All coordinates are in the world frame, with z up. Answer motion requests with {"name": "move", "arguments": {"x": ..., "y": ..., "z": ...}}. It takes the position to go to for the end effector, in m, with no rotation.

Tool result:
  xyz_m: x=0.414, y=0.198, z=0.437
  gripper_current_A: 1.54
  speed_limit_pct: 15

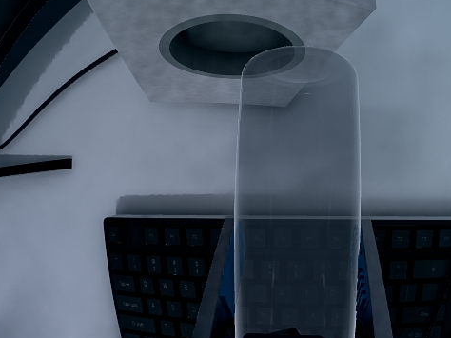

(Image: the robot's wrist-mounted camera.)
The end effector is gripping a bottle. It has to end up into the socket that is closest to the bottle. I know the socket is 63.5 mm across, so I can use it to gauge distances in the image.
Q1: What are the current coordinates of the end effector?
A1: x=0.414, y=0.198, z=0.437
